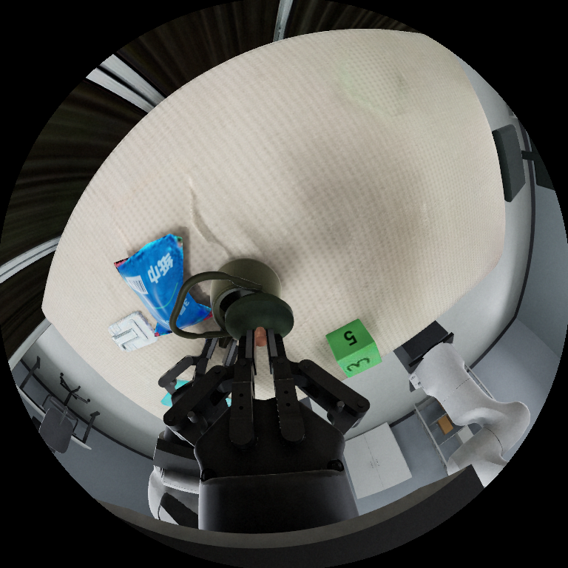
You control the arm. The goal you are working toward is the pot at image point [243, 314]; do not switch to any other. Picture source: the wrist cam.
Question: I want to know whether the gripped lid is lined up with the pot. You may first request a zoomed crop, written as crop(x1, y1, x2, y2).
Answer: crop(160, 230, 330, 400)
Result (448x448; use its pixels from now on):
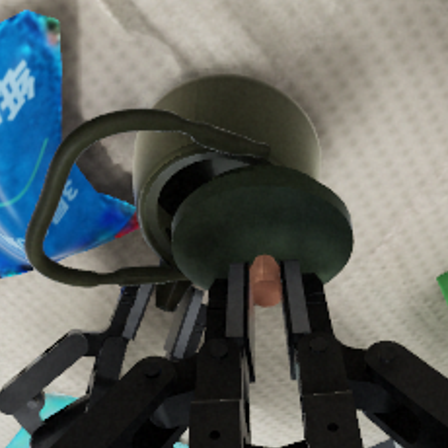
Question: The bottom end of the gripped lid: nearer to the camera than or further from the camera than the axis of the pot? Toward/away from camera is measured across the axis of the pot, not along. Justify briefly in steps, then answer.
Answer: Leading end at (261, 220), pot at (221, 222)
Gap along the axis ≈ 27.4 mm
Pushed straight in, it lands at (260, 183)
Its miss has a component of 40.3 px nearer to the camera
Scale that way ≈ 1.95 px/mm
Offset = 40.3 / 1.95 = 20.7 mm
Final answer: nearer
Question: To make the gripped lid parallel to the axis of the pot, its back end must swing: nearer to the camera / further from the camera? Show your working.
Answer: If it were straight, the gripped lid would be seen about 35° from end-on
It's seen about 48° from end-on
Its back end leans 48 - 35 = 13° further from the camera, so its leading end points nearer to the camera
Final answer: nearer
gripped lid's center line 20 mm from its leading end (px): (263, 262)
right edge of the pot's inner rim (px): (299, 225)
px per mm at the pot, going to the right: 2.3
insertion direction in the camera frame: [-0.12, -0.44, 0.89]
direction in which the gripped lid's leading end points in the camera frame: [-0.12, -0.63, 0.77]
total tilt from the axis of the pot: 13°
